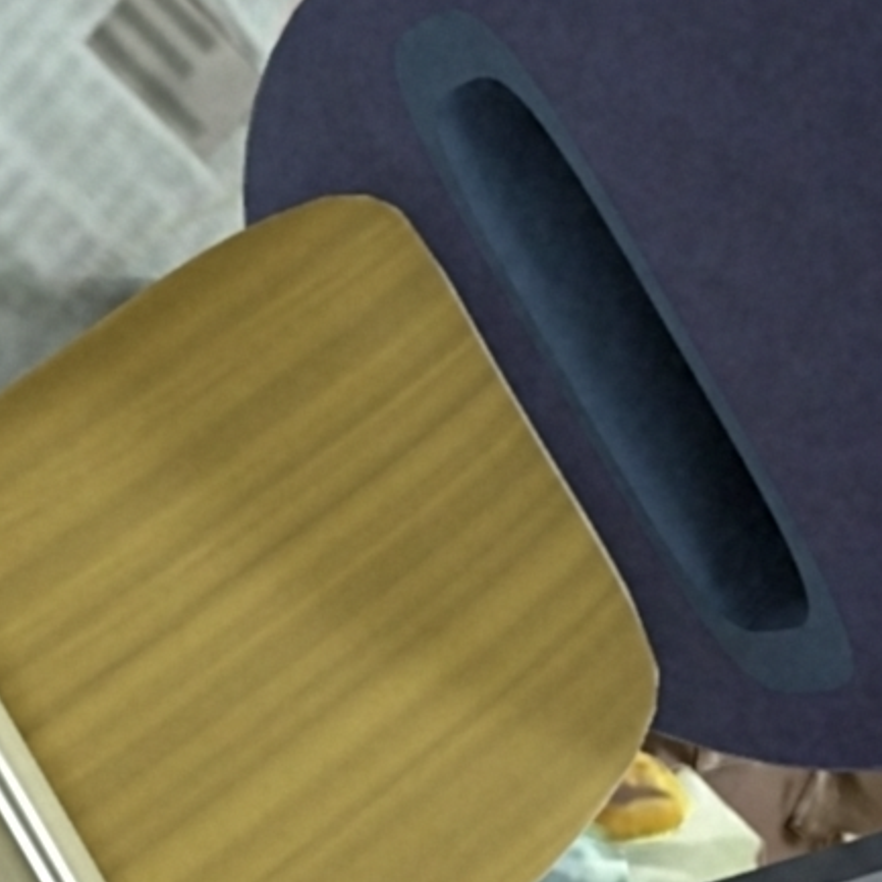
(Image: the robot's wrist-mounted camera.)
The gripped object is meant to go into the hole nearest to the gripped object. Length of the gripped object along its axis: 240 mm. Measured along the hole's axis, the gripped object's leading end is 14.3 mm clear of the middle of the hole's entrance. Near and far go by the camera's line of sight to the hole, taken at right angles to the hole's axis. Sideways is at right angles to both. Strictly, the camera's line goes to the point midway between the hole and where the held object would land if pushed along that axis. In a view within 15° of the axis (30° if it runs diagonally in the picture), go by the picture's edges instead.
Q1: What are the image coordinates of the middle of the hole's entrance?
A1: (619, 361)
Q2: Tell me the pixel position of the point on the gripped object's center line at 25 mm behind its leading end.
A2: (343, 575)
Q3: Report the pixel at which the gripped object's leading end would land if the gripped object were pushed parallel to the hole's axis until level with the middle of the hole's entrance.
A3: (618, 360)
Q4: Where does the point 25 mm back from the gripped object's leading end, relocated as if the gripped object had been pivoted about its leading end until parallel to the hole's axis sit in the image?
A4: (362, 582)
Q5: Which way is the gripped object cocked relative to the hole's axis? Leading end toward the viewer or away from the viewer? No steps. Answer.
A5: Toward
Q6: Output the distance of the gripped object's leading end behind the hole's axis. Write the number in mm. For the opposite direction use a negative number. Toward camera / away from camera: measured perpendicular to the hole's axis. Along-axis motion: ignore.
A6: 0.1
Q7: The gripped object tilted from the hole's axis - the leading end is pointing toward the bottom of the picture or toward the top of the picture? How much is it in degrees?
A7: 3° down
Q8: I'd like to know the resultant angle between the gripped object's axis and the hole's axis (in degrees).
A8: 5
